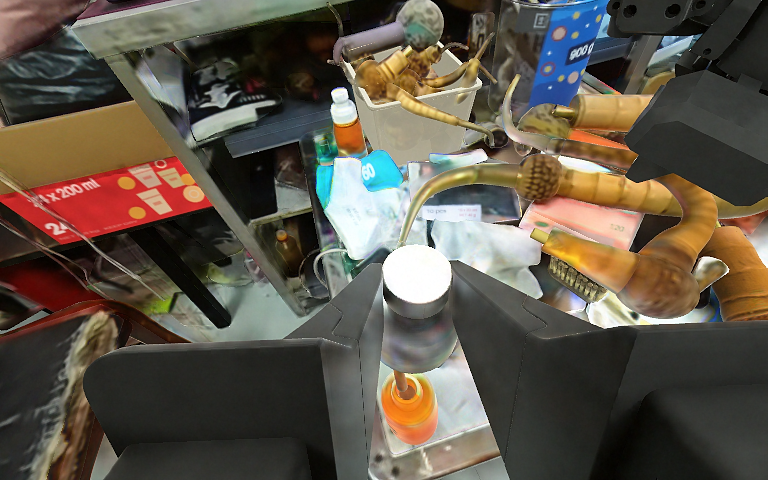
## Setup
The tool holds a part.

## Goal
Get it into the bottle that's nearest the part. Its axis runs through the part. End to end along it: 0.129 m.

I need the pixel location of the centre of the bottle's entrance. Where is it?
(405, 388)
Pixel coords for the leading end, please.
(402, 386)
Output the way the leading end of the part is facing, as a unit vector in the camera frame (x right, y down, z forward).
[0.02, 0.63, 0.77]
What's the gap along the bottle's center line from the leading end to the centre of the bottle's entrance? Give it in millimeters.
Unclear from nearly end-on: roughly 23 to 50 mm. A look from the side would help.
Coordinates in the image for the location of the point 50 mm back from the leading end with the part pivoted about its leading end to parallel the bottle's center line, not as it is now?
(394, 359)
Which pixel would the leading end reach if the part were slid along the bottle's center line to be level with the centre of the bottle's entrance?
(405, 398)
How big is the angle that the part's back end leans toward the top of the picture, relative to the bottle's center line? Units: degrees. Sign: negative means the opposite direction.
1
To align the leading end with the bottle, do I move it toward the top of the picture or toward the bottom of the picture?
up
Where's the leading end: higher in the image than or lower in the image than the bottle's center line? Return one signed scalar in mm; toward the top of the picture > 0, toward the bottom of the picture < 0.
-7
